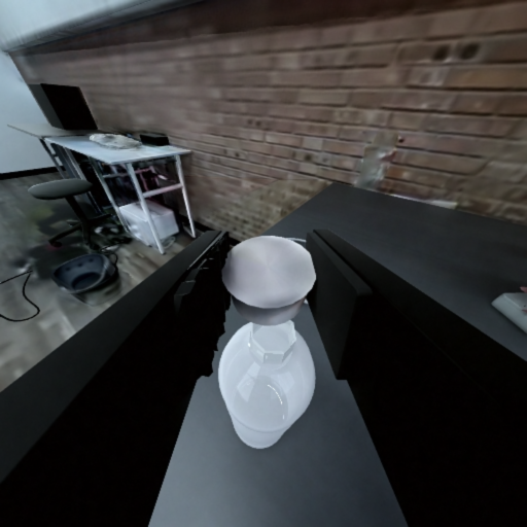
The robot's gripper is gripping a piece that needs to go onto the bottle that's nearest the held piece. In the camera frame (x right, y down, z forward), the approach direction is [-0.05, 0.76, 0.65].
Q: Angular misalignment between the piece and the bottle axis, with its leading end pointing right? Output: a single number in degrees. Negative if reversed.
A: +2

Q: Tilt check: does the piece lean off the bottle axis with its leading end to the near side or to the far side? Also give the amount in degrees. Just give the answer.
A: far side, 7 degrees

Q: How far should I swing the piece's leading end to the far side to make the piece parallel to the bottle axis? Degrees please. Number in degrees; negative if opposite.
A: -7

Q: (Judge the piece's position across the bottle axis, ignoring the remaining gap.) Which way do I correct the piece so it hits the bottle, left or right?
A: right

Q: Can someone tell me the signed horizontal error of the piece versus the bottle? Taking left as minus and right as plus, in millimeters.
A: -5 mm

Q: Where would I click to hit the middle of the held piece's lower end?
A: (268, 290)

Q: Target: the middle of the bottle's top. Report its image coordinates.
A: (272, 330)

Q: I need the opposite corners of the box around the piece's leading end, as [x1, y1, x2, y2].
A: [231, 264, 304, 325]

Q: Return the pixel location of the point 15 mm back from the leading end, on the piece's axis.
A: (268, 268)

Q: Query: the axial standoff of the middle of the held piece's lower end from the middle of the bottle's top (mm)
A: 33 mm

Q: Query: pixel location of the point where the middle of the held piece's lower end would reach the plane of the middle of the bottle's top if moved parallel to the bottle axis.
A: (264, 329)
